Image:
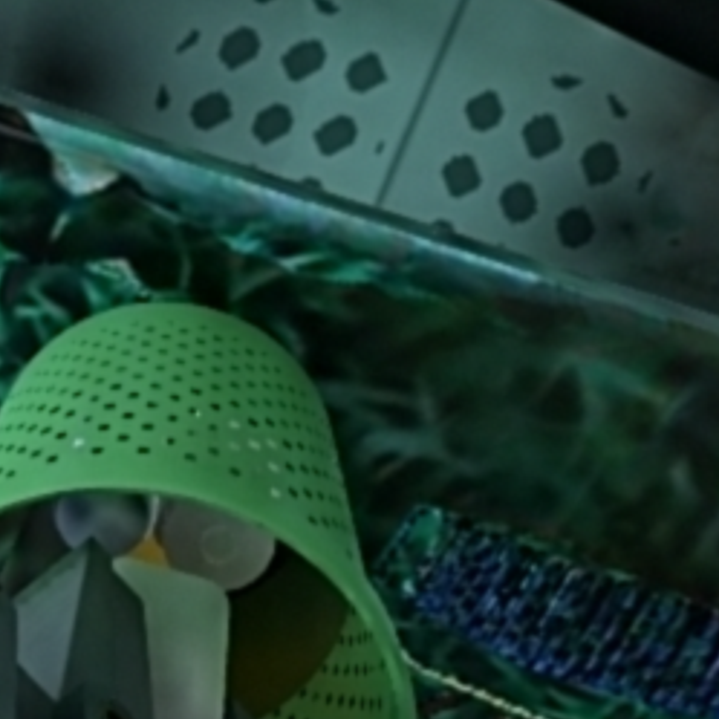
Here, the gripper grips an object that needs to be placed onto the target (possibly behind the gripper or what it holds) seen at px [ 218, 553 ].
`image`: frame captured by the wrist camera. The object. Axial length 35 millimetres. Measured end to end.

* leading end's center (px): (153, 620)
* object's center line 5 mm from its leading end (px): (150, 636)
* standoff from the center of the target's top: 28 mm
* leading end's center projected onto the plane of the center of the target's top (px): (162, 545)

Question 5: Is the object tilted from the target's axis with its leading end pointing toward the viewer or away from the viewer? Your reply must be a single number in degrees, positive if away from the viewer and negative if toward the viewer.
-1

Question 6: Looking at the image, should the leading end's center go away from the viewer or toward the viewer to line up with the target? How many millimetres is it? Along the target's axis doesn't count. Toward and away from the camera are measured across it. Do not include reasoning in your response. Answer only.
away, 1 mm

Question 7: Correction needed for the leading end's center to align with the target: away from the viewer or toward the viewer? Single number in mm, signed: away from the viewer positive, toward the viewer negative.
1

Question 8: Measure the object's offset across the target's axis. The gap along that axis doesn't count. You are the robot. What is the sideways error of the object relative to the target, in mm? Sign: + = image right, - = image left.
-10 mm

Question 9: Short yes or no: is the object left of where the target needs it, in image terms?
Yes

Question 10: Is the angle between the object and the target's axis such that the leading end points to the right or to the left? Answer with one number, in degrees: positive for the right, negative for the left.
1
